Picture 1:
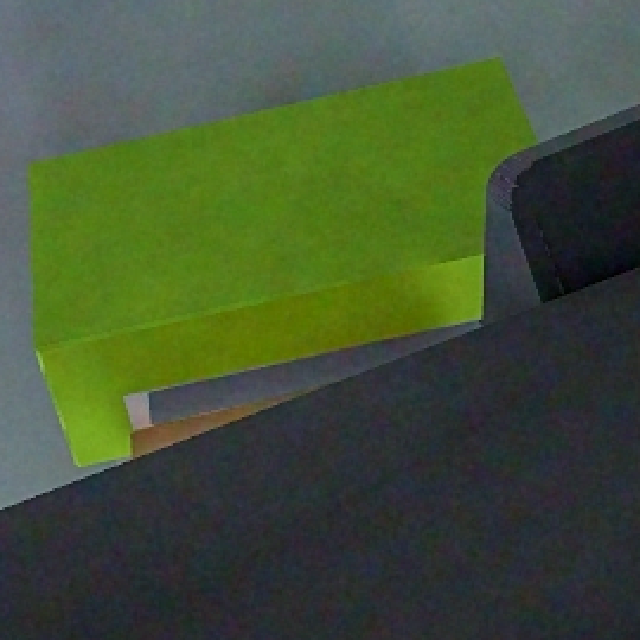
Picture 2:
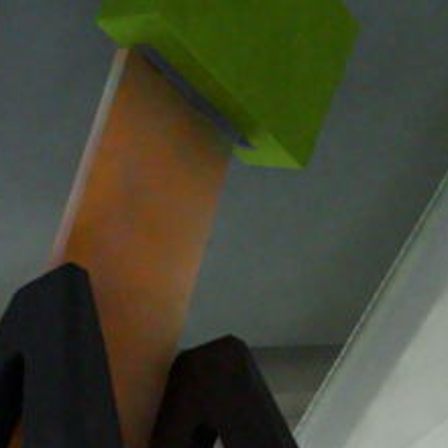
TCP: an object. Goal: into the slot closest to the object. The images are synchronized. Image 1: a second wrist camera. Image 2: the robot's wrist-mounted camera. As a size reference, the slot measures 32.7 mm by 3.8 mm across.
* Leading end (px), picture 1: (297, 404)
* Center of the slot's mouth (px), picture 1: (316, 372)
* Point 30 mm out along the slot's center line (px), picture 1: (366, 597)
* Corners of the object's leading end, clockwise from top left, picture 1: (130, 433), (459, 347), (464, 374), (139, 458)
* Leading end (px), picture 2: (180, 98)
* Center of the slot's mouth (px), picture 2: (199, 101)
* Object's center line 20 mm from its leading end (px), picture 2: (150, 196)
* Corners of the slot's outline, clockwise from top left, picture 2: (138, 50), (154, 49), (252, 146), (237, 145)
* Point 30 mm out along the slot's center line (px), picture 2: (138, 250)
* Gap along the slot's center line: 0.8 mm
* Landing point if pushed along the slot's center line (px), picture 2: (181, 94)
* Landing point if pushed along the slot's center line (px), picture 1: (296, 398)
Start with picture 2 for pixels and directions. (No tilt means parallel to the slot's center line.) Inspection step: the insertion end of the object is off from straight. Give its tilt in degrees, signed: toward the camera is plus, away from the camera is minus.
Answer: -6°
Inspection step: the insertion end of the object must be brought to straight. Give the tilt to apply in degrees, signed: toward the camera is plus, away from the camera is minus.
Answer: 6°
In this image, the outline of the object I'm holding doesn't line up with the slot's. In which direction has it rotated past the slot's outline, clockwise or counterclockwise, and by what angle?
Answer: Counterclockwise, 3°.
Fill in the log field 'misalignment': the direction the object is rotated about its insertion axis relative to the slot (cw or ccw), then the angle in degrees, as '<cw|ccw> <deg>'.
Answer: ccw 3
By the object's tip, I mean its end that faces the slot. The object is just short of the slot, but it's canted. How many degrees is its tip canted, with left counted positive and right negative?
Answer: +5°
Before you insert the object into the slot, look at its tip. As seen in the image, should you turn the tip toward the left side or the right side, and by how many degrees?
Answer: The right side, 5 degrees
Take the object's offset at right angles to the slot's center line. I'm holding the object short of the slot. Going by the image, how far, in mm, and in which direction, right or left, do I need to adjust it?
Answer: 3.5 mm, right
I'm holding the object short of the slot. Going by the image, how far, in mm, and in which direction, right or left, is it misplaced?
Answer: 3.5 mm, left
